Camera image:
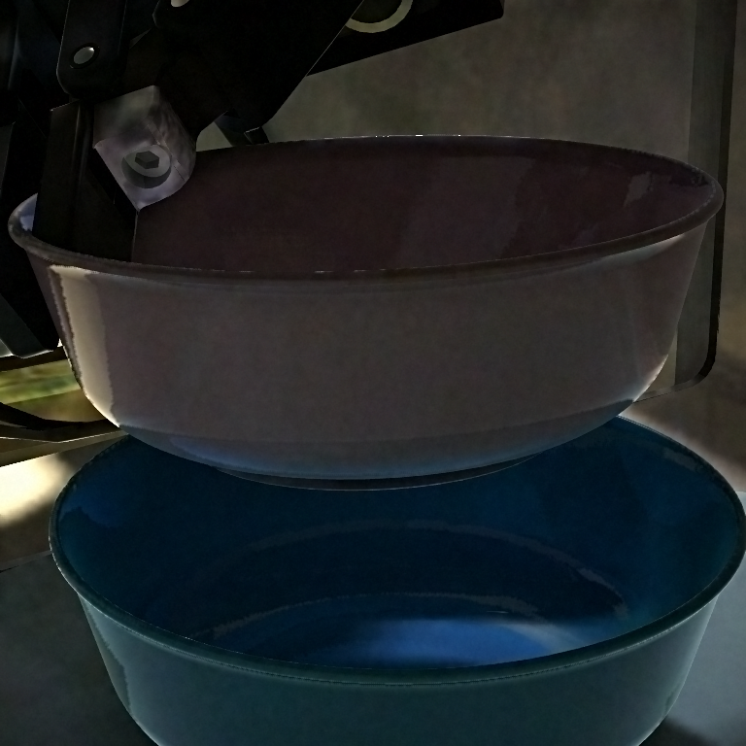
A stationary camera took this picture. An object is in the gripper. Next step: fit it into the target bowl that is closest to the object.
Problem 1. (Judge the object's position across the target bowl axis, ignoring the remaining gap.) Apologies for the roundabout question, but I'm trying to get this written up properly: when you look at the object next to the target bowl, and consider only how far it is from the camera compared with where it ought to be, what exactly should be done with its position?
Move it closer to the camera

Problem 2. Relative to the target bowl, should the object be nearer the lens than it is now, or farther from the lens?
Nearer

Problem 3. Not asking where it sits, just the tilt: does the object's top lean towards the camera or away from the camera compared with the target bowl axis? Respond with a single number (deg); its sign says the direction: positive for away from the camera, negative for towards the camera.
+4

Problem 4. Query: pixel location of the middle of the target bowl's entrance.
x=396, y=504

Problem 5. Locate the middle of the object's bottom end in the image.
x=374, y=427

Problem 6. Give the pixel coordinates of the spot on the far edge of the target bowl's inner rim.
x=395, y=386

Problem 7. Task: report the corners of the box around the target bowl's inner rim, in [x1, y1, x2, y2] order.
[61, 387, 733, 668]

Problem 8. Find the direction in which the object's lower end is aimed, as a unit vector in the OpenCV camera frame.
[0.04, 0.96, 0.28]

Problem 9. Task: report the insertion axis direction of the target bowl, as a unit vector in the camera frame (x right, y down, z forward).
[0.00, 0.94, 0.35]

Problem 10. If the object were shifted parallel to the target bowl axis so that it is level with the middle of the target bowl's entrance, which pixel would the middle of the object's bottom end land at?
x=374, y=485
